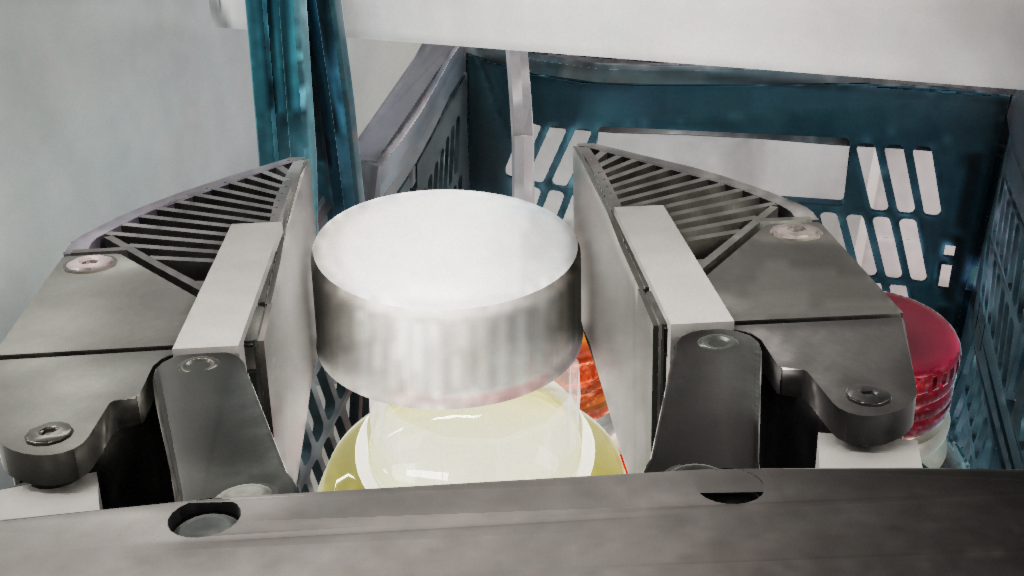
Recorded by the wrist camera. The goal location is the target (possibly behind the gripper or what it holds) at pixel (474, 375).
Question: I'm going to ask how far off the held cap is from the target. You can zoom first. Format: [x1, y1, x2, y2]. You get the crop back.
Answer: [150, 0, 690, 540]
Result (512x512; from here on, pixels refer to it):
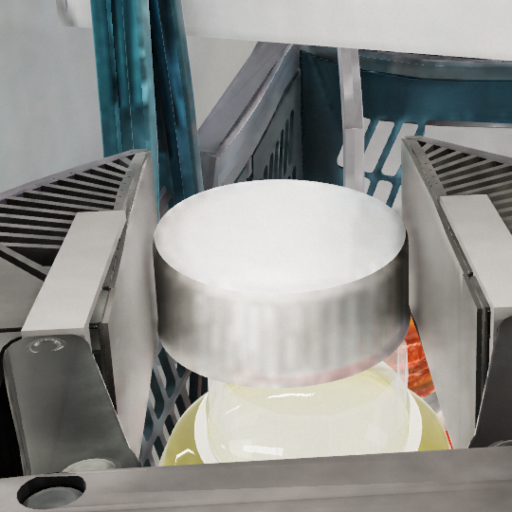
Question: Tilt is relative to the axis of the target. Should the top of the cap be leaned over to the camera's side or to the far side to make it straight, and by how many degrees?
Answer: To the camera's side, 6 degrees.
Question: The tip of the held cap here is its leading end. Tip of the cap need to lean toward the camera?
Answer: No
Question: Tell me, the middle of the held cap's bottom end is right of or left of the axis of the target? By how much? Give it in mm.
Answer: left, 3.7 mm
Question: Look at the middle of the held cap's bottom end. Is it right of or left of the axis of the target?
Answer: left
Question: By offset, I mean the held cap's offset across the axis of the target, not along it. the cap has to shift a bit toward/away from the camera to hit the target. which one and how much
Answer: away, 5.8 mm
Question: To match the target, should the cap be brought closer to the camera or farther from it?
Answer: Farther
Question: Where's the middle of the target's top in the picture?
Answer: x=307, y=355
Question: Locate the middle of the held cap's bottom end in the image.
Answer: x=284, y=319
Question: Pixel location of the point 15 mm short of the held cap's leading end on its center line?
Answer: x=281, y=233
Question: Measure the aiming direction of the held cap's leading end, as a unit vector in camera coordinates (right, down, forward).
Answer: [0.00, 0.89, 0.46]
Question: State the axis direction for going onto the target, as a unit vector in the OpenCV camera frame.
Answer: [-0.01, 0.83, 0.55]
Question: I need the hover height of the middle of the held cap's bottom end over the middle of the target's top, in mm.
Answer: 11.7 mm
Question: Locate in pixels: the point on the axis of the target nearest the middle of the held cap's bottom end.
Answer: x=307, y=297
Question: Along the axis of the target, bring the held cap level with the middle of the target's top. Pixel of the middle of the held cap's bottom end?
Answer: x=285, y=377
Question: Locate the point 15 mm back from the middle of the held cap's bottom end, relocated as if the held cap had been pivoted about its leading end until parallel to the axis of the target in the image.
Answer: x=282, y=238
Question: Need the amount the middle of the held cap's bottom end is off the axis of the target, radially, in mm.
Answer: 6.9 mm
